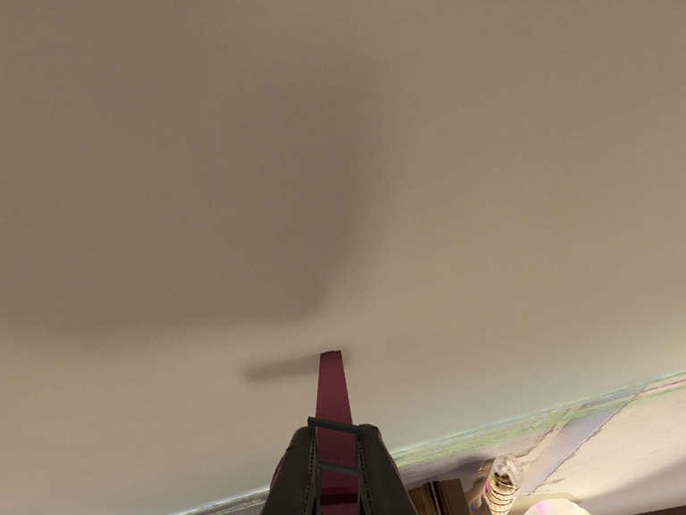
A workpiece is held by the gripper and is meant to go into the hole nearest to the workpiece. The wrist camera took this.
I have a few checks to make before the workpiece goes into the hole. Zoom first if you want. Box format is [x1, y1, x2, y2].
[260, 380, 390, 510]
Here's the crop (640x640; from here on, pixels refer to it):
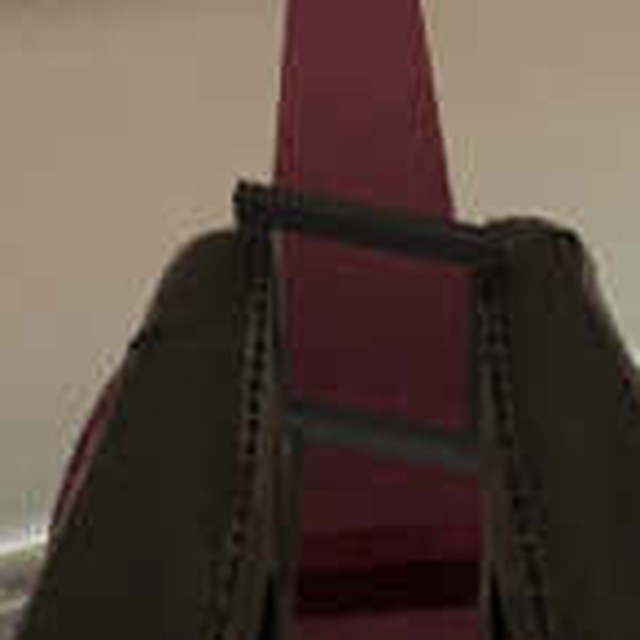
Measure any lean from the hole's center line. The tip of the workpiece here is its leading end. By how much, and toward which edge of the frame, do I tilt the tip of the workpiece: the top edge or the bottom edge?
18° toward the top edge
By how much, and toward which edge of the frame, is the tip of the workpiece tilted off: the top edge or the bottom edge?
18° toward the bottom edge
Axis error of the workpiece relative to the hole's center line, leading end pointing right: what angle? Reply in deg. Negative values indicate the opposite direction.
+1
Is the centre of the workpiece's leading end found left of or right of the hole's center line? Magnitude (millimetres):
0 mm
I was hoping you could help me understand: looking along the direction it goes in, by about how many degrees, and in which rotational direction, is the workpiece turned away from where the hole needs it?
16° clockwise
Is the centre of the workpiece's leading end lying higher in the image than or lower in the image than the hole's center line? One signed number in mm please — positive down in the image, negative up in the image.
-2
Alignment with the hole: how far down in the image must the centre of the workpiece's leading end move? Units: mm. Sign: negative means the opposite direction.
+2
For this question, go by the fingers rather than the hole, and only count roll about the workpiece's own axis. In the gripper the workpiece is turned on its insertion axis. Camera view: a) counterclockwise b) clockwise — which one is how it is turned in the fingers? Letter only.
b
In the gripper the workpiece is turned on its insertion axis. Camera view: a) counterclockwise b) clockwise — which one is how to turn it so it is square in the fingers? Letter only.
a
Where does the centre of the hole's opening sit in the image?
[376, 569]
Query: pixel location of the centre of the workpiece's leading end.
[377, 444]
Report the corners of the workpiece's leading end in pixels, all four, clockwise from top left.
[257, 408], [505, 462], [502, 481], [251, 426]
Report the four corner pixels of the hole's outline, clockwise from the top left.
[237, 537], [511, 517], [519, 603], [237, 623]
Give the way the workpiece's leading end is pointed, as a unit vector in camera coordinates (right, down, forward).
[0.01, 0.88, 0.47]
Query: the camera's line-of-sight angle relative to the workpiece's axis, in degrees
31°
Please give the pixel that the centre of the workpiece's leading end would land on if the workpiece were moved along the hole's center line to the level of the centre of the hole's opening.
[379, 534]
